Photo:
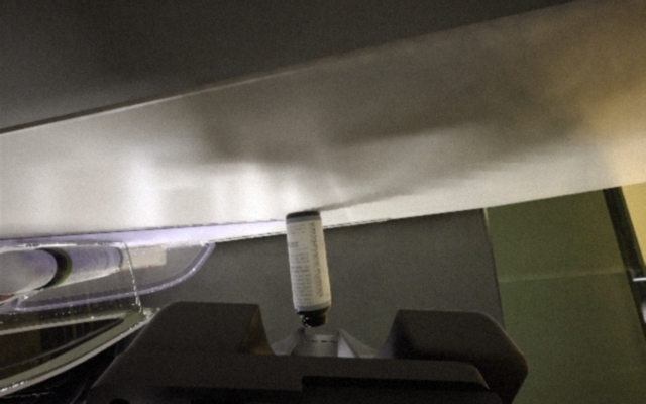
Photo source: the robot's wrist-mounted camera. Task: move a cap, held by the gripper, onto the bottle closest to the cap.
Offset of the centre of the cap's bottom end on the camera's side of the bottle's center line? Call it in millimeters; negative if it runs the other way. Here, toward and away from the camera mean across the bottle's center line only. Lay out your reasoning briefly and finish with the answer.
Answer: Leading end at (321, 335), bottle at (314, 322)
Gap along the axis ≈ 7.6 mm
Pushed straight on, it lands at (319, 322)
Its miss has a component of 1.2 px closer to the camera
Scale that way ≈ 0.59 px/mm
Offset = 1.2 / 0.59 = 2.0 mm
Answer: 2.0
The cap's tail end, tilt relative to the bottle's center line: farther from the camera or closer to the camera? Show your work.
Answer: Leading end at (321, 335)
10 mm back along its center line: (320, 354)
If it were straight, that would be at (323, 352)
The difference has a component of 3.2 px closer to the camera
At about 0.83 px/mm, that's 3.2 / 0.83 = 3.9 mm
Its tail end leans asin(3.9 / 10) = 23° that way, so its leading end points farther from the camera
Answer: closer
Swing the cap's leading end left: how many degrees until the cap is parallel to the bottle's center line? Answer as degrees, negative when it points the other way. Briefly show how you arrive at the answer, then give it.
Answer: Leading end at (321, 335)
10 mm back along its center line: (320, 354)
If it were straight, that would be at (323, 352)
The difference has a component of 2.8 px left
At about 1.65 px/mm, that's 2.8 / 1.65 = 1.7 mm
Its tail end leans asin(1.7 / 10) = 10° that way, so its leading end points right
Answer: 10
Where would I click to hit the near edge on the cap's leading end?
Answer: (322, 335)
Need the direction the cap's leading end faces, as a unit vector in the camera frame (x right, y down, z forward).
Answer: [0.04, -0.86, 0.51]
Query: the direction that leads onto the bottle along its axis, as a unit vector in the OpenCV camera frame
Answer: [-0.12, -0.98, 0.13]
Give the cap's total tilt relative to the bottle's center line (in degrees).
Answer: 25 degrees
